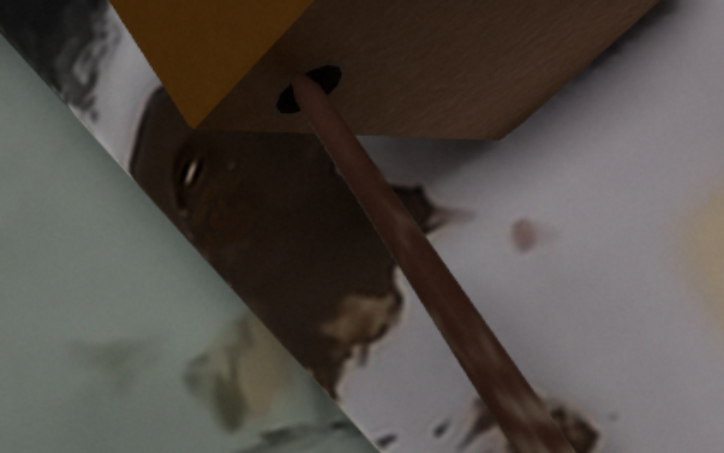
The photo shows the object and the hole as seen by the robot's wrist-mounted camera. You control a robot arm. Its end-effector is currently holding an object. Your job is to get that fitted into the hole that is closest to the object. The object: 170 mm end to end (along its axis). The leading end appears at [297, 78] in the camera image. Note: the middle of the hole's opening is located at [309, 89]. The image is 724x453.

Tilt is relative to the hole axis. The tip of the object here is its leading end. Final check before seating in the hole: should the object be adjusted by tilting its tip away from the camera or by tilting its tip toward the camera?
It should be adjusted by tilting its tip 4° away from the camera.
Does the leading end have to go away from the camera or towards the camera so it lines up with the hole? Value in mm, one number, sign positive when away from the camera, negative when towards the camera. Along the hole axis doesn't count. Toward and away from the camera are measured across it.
5.9
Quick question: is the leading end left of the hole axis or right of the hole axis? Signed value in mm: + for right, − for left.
-0.4
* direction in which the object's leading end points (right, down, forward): [-0.55, -0.83, 0.07]
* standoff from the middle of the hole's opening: 0.8 mm
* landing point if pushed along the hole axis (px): [293, 72]
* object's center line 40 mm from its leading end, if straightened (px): [500, 383]
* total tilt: 4°
